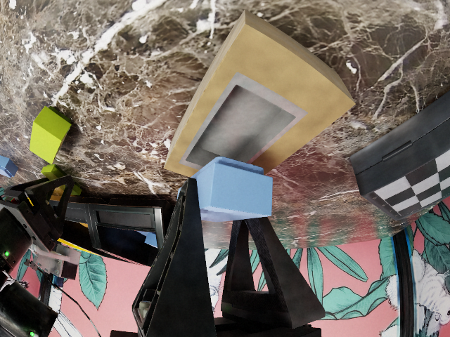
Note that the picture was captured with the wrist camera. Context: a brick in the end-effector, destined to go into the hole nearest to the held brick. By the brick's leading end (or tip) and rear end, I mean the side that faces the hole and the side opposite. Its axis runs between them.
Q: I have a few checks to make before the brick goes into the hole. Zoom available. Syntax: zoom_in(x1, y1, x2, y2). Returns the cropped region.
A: zoom_in(120, 40, 340, 260)
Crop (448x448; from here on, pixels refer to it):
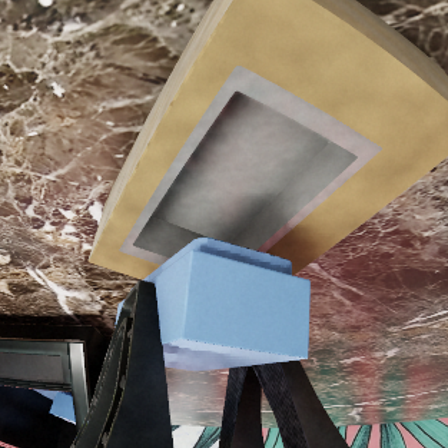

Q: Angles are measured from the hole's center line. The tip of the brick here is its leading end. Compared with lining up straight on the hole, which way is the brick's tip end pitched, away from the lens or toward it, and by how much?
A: Toward the lens, 14°

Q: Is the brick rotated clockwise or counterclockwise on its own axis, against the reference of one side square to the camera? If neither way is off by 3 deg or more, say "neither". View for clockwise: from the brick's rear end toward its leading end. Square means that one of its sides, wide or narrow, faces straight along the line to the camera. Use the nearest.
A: clockwise

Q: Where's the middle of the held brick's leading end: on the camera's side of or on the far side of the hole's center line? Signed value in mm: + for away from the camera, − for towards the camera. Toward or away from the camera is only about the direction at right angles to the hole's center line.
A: 17.6

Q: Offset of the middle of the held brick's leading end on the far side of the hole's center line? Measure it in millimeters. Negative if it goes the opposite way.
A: 17.6

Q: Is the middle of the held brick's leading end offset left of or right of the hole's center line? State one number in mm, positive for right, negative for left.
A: -6.7

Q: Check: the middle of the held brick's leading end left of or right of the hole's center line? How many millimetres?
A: left, 6.7 mm

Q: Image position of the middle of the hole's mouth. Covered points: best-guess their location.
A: [229, 205]

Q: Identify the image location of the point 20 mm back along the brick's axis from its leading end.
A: [192, 346]

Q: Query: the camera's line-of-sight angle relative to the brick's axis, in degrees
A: 72 deg

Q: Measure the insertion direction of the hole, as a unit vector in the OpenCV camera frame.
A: [0.07, -0.83, 0.56]

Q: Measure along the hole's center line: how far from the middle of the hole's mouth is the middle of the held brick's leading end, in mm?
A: 13.2 mm

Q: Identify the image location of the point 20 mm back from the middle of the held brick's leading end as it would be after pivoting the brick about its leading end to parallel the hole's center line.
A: [192, 342]

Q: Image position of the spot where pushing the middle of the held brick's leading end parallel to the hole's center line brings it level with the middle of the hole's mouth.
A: [203, 241]
